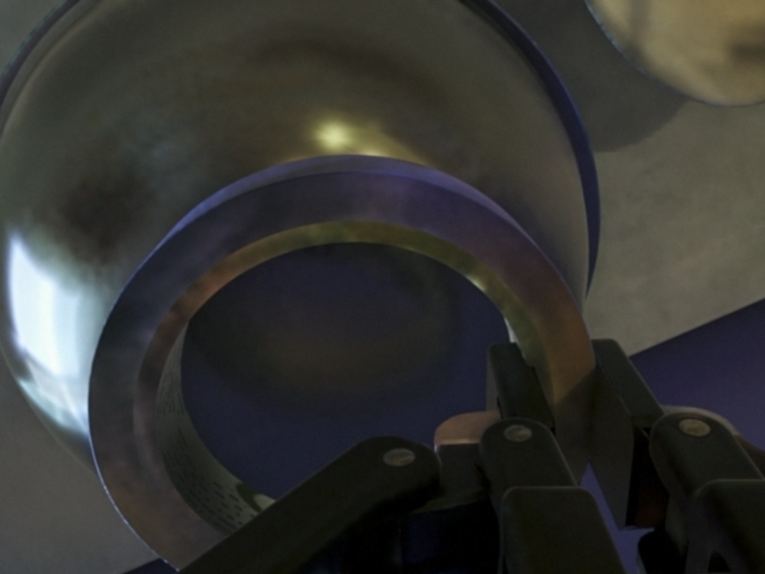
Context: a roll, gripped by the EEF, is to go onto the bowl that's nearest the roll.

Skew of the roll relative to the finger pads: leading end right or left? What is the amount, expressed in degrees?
left, 0.6°

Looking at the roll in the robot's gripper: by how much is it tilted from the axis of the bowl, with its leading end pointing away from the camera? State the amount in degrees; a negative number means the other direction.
12.8

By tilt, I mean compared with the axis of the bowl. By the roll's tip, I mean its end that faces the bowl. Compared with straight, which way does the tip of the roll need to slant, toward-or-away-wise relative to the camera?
Toward the camera

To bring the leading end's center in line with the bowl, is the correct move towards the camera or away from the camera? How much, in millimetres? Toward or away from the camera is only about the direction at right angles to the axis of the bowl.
away, 23 mm

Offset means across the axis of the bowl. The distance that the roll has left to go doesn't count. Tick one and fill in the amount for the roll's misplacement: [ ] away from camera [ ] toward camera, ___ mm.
Toward camera, 23 mm

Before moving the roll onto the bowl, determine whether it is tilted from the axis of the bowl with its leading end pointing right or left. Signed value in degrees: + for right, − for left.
4.6

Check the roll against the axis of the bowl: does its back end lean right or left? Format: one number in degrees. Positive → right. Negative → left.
-4.6
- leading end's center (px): (348, 377)
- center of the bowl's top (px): (295, 408)
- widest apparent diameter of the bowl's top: 361 px
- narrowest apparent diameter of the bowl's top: 281 px
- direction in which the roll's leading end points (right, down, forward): [-0.03, -0.36, 0.93]
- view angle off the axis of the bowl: 38.6°
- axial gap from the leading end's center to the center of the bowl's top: 19 mm
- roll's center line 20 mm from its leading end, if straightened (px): (352, 438)
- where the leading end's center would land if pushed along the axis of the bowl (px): (345, 329)
